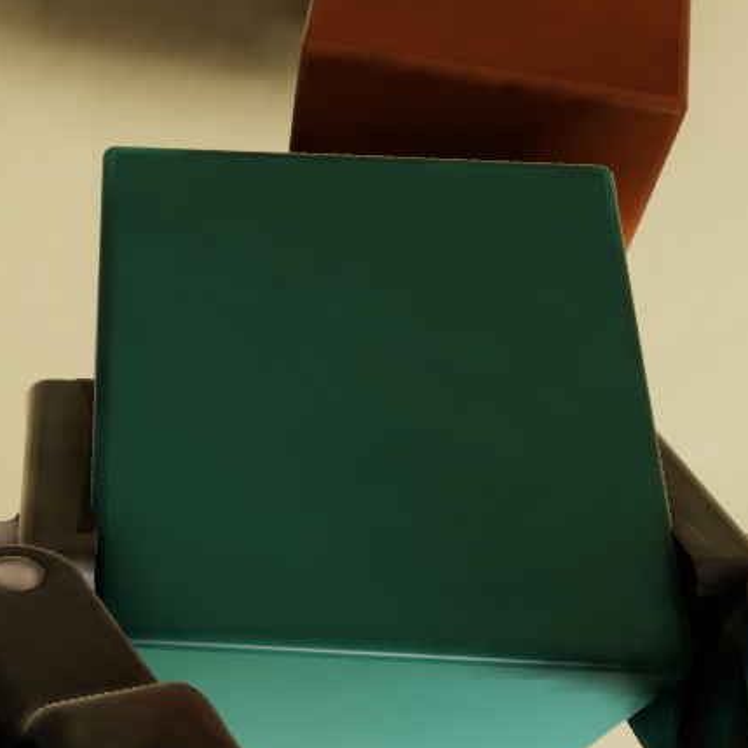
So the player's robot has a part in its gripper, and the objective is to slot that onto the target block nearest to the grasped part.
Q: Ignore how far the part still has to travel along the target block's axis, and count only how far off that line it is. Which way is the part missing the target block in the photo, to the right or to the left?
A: It's missing it to the left.
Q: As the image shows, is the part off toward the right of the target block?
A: No
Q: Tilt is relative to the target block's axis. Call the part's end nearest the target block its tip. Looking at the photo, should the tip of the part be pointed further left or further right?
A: It should be pointed further right.
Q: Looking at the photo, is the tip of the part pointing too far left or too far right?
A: It's pointing too far left.
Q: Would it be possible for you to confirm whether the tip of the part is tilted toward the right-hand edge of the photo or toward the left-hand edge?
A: It is tilted toward the left-hand edge.
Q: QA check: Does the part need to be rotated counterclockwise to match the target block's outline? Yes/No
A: Yes
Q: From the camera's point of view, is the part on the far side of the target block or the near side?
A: The far side
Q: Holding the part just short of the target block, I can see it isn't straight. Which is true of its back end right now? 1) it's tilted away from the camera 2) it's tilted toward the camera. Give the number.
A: 1
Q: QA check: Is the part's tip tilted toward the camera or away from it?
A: The tip is tilted 6° toward the camera.
